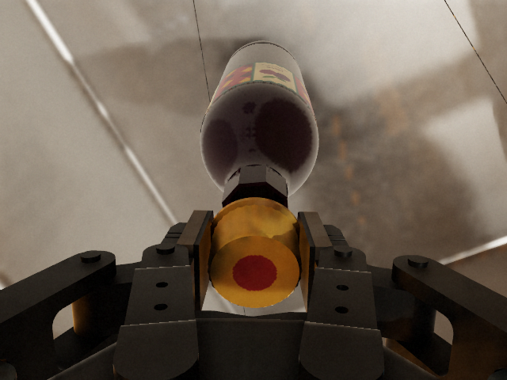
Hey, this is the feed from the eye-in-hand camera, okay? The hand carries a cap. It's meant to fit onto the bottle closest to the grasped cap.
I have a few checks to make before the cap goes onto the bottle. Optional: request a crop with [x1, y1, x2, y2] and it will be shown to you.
[180, 150, 330, 300]
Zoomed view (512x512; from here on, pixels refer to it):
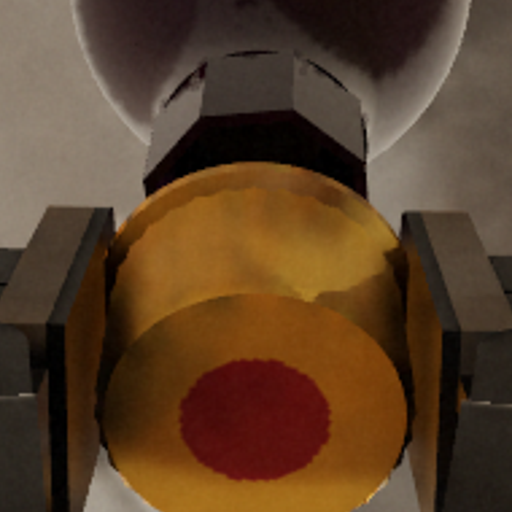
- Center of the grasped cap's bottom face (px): (255, 302)
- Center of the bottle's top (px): (258, 211)
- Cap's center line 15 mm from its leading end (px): (255, 389)
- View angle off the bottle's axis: 29.2 degrees
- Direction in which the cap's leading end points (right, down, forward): [0.01, -0.45, 0.89]
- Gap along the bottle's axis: 12.7 mm
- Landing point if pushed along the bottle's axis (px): (259, 240)
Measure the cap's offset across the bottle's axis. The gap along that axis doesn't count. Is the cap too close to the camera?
No.
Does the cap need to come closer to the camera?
Yes.
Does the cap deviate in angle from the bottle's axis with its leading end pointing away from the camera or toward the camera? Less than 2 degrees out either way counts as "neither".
neither
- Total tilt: 1.5 degrees
